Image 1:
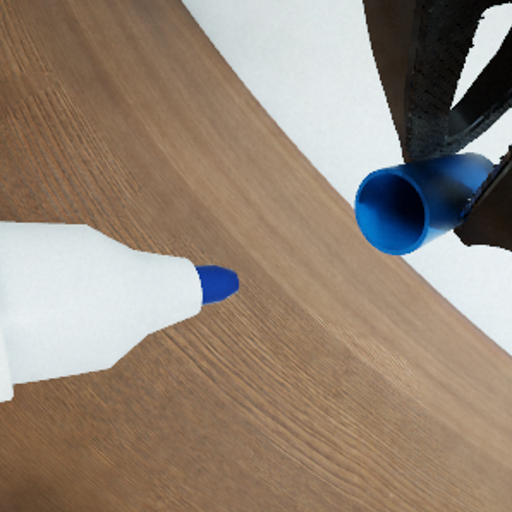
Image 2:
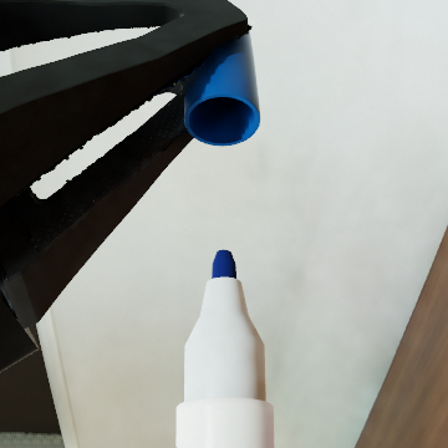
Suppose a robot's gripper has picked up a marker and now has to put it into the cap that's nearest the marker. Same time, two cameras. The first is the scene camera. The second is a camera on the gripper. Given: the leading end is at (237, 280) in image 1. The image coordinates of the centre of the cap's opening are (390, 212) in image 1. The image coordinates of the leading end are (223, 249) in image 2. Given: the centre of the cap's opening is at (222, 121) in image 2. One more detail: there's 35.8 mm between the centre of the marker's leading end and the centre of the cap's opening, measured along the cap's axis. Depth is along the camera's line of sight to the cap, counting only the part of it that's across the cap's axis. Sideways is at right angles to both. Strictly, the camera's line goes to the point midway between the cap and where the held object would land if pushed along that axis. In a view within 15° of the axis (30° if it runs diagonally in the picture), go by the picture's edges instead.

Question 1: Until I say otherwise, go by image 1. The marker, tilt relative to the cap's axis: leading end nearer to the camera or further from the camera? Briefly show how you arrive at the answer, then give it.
Leading end at (237, 280)
10 mm back along its center line: (159, 290)
If it were straight, that would be at (166, 306)
The difference has a component of 2.4 px further from the camera
At about 4.35 px/mm, that's 2.4 / 4.35 = 0.6 mm
Its tail end leans asin(0.6 / 10) = 3° that way, so its leading end points nearer to the camera
Final answer: nearer
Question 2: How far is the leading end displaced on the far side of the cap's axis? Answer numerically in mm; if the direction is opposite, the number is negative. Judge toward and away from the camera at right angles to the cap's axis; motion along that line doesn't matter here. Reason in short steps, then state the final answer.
Image 1: leading end at (237, 280), cap at (390, 212)
Image 2: leading end at (223, 249), cap at (222, 121)
Let g be the gap along the axis, d the offset away from image 1's camera, and s the offset downward in image 1
s ≈ 1.4 mm
In image 1 it looks 19.1 mm out along the axis: 0.56 g + 0.83 d - 0.01 s = 19.1
In image 2 it looks -0.3 mm across the axis (right is positive): 0.93 d + 0.37 s = -0.3
Solving: g = 35.4 mm, d = -0.9 mm
Final answer: -0.9
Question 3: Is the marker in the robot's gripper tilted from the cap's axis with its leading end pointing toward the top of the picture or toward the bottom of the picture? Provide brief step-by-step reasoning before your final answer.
Leading end at (237, 280)
10 mm back along its center line: (159, 290)
If it were straight, that would be at (166, 306)
The difference has a component of 18.4 px toward the top of the picture
At about 10.53 px/mm, that's 18.4 / 10.53 = 1.7 mm
Its tail end leans asin(1.7 / 10) = 10° that way, so its leading end points toward the bottom of the picture
Final answer: down
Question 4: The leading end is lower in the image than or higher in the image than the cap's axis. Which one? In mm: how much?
lower, 1.4 mm
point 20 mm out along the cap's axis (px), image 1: (315, 239)
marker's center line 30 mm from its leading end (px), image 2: (225, 421)
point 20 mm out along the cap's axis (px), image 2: (224, 188)
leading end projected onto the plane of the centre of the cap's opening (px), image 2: (220, 115)
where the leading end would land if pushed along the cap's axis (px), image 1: (397, 218)
